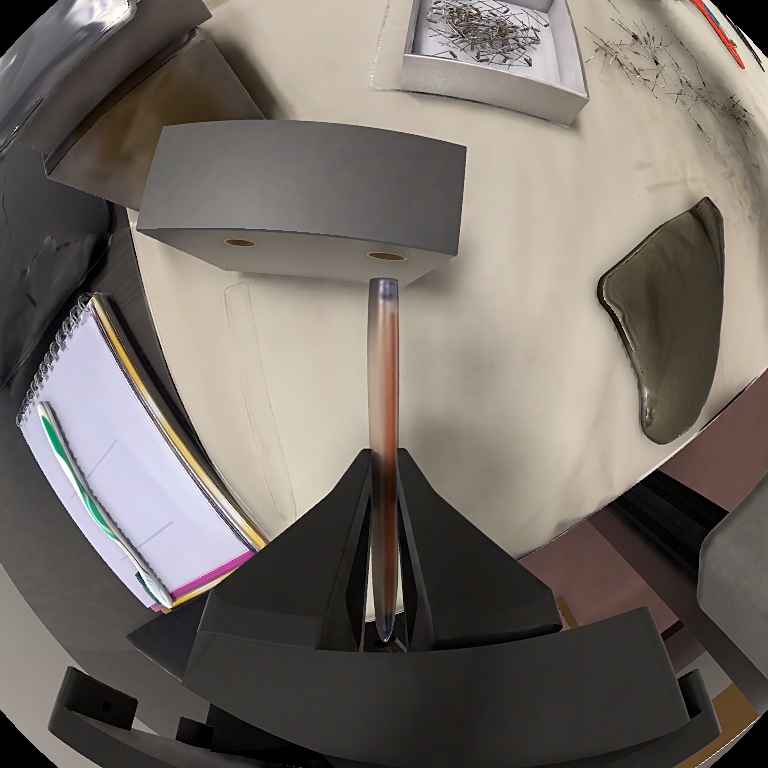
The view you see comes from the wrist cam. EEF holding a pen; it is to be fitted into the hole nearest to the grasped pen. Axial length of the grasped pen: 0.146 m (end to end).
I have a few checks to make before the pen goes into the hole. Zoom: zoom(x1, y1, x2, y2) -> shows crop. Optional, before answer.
zoom(310, 230, 470, 390)
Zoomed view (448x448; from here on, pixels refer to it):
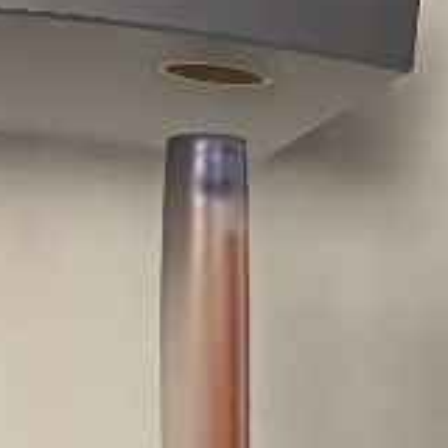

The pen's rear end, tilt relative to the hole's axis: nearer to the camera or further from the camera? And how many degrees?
nearer, 4°

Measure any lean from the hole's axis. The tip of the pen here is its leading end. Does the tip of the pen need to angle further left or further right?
Further right

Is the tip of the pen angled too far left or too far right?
Too far left

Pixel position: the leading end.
(206, 139)

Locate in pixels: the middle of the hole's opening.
(215, 74)

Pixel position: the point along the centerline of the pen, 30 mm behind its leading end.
(207, 398)

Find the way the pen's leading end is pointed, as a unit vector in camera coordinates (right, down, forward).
[0.00, -1.00, -0.09]

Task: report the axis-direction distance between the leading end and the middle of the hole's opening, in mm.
7.5 mm

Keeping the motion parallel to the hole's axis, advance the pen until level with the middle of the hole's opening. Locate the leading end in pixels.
(214, 77)

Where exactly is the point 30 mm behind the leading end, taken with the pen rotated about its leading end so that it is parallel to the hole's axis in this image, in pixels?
(174, 395)

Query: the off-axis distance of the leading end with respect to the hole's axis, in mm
1.5 mm
